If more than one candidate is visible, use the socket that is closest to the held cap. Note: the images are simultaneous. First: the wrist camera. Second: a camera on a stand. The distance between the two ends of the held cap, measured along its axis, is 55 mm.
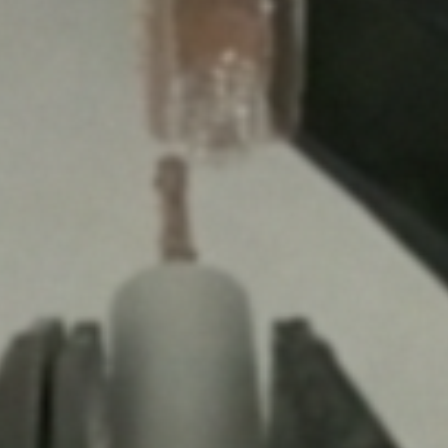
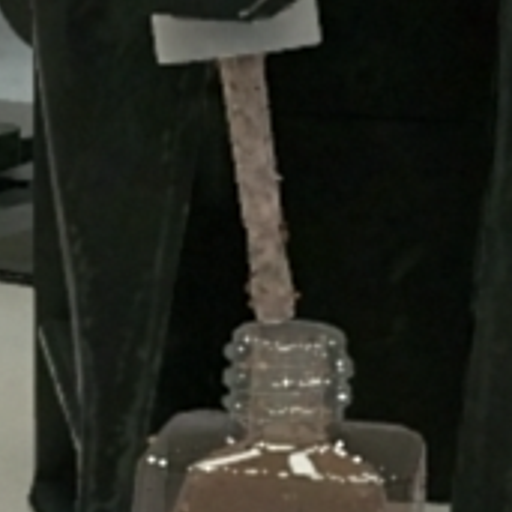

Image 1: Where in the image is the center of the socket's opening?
(217, 147)
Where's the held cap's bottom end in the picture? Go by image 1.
(170, 163)
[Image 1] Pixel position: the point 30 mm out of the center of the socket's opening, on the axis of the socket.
(208, 363)
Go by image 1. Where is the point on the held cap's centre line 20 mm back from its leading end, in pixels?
(177, 282)
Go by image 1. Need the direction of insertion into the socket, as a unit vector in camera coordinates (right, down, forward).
[0.05, -0.79, 0.61]
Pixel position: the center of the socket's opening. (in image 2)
(289, 334)
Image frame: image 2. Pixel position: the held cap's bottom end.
(279, 323)
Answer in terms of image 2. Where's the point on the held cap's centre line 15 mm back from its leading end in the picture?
(258, 161)
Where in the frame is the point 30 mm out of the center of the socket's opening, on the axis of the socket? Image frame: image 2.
(296, 17)
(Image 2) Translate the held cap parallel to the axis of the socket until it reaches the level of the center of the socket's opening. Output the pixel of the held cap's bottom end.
(279, 349)
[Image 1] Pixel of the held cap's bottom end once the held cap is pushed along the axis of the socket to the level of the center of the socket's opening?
(171, 147)
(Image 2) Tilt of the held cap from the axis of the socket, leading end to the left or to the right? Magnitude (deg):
9° right
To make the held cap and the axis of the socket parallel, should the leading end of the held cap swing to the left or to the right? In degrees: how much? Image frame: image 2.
9° left
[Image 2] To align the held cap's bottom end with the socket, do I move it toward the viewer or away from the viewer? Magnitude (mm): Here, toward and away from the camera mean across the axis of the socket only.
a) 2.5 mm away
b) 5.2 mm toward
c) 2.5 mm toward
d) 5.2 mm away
d
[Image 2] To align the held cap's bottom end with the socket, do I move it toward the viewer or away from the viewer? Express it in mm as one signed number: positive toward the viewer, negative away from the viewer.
-5.2
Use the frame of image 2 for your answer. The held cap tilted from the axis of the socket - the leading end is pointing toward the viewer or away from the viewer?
toward
